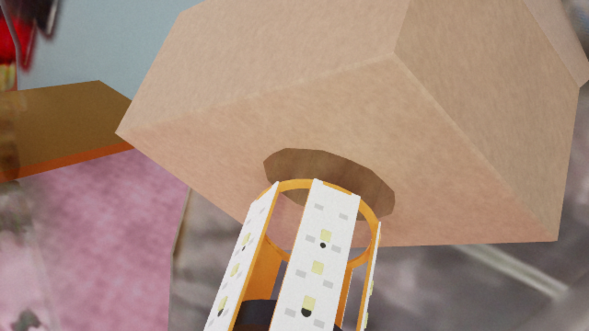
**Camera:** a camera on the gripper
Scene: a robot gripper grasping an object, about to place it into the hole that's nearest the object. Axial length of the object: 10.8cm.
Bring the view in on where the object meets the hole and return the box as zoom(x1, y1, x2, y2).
zoom(140, 21, 450, 331)
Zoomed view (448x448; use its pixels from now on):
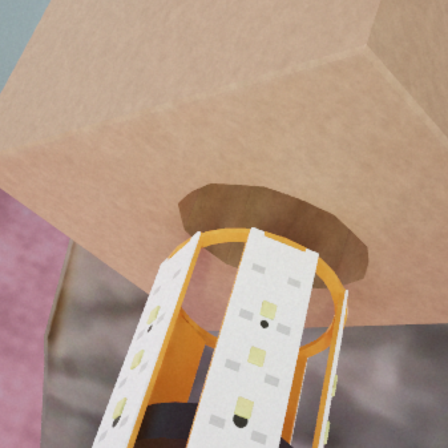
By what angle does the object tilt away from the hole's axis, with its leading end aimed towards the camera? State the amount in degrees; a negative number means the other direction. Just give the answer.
-18
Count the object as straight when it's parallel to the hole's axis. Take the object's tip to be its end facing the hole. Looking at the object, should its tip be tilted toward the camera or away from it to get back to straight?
toward
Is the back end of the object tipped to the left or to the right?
right
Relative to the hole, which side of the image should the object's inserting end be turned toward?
Right
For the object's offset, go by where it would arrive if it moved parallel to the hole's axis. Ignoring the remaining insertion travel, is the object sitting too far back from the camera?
Yes.
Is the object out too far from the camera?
Yes
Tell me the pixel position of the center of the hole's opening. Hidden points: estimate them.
(272, 239)
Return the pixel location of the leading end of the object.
(253, 296)
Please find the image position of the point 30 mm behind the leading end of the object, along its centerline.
(221, 417)
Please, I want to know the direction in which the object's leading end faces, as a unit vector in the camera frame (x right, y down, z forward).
[0.22, -0.67, 0.71]
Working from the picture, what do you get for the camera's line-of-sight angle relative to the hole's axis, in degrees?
64 deg
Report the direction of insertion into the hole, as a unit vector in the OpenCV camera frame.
[0.31, -0.84, 0.45]
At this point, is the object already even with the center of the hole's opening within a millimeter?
no
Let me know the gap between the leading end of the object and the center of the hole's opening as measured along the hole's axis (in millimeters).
13.0 mm
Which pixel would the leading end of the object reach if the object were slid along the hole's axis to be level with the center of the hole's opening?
(271, 243)
